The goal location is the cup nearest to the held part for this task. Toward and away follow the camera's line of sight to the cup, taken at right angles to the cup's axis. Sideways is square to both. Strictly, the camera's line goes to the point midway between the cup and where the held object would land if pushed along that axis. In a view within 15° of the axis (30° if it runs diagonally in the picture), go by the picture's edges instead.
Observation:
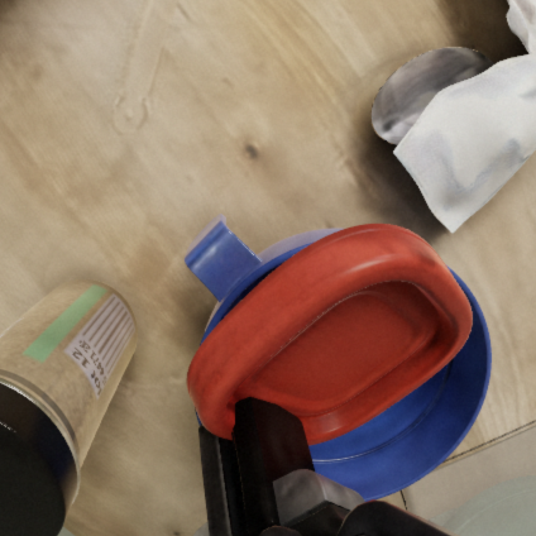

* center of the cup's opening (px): (352, 395)
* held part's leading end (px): (332, 350)
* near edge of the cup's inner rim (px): (288, 259)
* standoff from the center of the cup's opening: 0.024 m
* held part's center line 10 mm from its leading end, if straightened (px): (340, 367)
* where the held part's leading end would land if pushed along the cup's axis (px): (317, 317)
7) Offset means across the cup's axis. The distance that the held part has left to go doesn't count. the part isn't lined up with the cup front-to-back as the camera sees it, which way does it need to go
back, away from the camera
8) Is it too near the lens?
Yes
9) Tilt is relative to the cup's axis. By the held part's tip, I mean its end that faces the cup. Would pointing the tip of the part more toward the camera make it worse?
Yes
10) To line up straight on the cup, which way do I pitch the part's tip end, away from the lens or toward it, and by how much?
Away from the lens, 33°
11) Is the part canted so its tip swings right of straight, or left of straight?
Left
